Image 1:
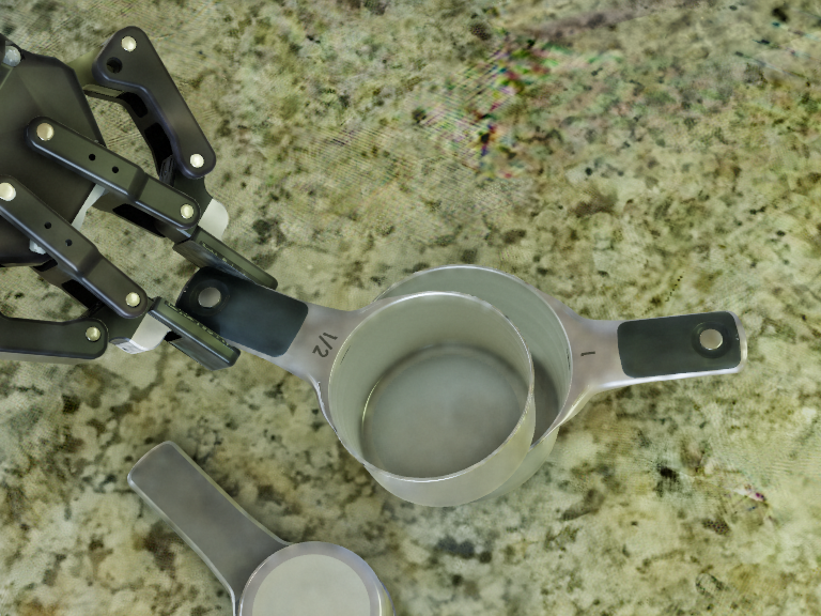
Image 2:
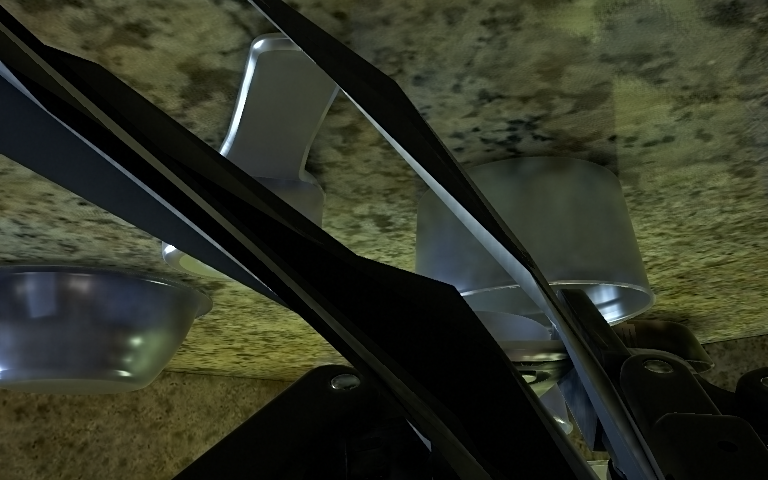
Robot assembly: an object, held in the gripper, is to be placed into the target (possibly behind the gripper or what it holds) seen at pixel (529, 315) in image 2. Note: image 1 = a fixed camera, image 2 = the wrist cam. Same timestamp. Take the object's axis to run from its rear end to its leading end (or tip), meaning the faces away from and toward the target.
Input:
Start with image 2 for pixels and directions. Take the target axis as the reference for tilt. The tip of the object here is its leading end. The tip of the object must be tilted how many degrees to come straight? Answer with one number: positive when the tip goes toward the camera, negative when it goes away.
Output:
+7°
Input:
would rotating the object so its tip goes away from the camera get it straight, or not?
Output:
no
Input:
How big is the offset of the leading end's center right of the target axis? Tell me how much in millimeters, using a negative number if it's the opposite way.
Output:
-26.3
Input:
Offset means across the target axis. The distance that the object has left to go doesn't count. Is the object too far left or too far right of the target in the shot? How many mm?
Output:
Left, 26.3 mm
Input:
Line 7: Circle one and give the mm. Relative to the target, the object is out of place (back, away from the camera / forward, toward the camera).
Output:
Back, away from the camera, 2.5 mm
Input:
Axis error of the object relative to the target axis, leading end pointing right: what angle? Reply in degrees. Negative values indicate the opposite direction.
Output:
0
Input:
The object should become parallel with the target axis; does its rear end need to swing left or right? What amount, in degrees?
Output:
0°
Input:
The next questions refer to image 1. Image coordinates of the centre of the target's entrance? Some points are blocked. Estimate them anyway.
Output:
(458, 365)
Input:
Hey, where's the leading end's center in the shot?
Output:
(446, 423)
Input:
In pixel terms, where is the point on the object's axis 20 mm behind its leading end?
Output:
(436, 400)
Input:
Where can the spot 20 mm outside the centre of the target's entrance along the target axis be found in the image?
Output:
(455, 342)
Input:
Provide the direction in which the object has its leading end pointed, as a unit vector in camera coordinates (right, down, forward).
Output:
[0.19, 0.47, 0.86]
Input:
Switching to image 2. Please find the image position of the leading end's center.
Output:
(459, 339)
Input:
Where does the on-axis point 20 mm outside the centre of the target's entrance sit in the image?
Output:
(536, 370)
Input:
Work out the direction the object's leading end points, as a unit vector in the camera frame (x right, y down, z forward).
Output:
[-0.01, -0.90, 0.44]
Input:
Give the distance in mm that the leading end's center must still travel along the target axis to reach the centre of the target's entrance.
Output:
6.4 mm
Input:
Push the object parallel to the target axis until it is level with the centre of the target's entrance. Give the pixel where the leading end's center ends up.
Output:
(458, 322)
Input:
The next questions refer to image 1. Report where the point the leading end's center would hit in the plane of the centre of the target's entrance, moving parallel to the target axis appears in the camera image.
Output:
(447, 430)
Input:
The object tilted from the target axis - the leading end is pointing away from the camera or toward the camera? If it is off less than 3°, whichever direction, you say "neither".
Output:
neither
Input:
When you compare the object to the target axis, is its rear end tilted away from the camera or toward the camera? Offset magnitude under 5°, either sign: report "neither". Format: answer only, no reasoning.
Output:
neither
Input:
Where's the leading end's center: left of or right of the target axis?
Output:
left
